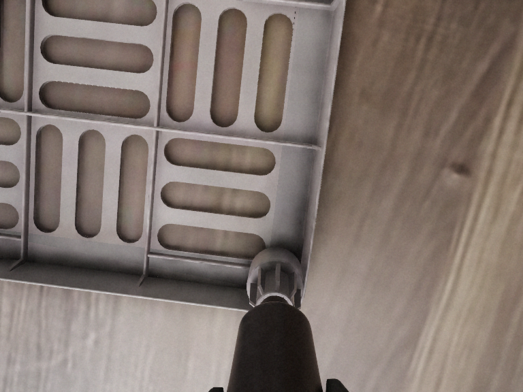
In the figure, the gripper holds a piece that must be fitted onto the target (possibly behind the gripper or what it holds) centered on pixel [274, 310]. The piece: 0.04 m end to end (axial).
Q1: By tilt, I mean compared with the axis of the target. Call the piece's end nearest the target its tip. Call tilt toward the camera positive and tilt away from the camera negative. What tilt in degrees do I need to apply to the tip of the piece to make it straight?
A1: -13°
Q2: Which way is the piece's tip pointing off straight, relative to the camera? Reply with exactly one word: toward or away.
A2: toward
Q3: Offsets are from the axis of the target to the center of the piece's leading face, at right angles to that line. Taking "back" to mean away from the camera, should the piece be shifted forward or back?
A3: back
